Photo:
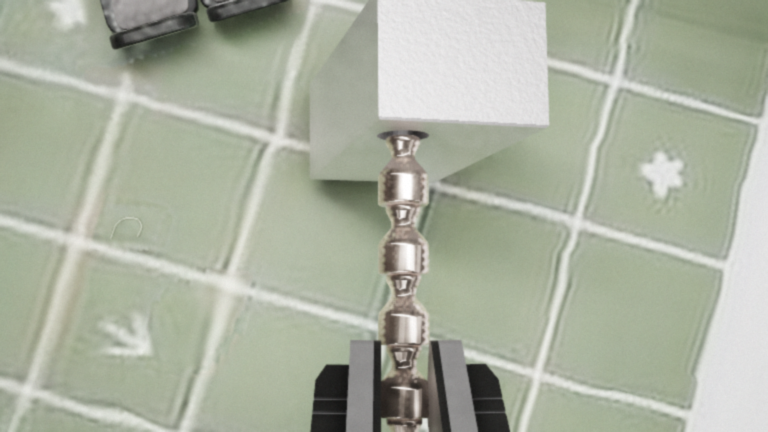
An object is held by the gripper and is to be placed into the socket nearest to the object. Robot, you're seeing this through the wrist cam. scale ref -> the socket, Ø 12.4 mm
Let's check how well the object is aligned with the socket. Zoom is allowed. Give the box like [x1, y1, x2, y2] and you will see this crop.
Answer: [310, 100, 570, 360]
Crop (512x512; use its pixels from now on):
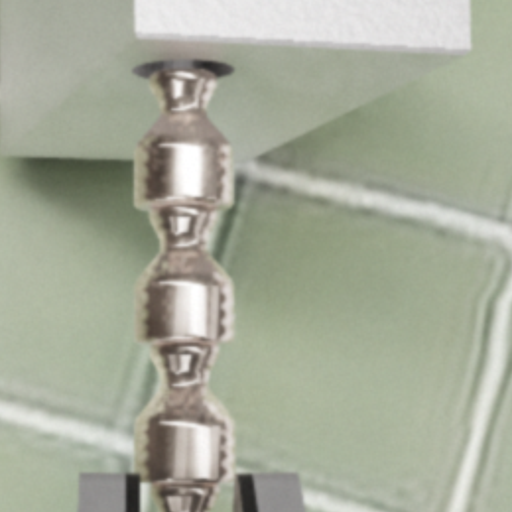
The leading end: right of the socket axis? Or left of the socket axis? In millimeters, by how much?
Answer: 0.0 mm
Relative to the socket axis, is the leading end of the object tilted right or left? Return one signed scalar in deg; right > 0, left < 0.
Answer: 0
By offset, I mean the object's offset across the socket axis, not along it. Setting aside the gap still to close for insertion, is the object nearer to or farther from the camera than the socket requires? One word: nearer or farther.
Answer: nearer
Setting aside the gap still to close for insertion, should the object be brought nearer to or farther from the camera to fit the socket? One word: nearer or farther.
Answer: farther
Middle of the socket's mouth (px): [183, 70]
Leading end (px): [183, 74]
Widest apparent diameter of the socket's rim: 103 px
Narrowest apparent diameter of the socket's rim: 21 px
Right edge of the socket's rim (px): [235, 69]
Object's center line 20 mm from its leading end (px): [183, 243]
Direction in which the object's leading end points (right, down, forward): [0.00, -0.99, 0.13]
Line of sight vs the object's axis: 78 deg
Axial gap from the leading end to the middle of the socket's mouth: 1.4 mm
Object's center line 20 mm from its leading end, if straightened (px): [185, 244]
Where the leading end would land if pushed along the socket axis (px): [182, 62]
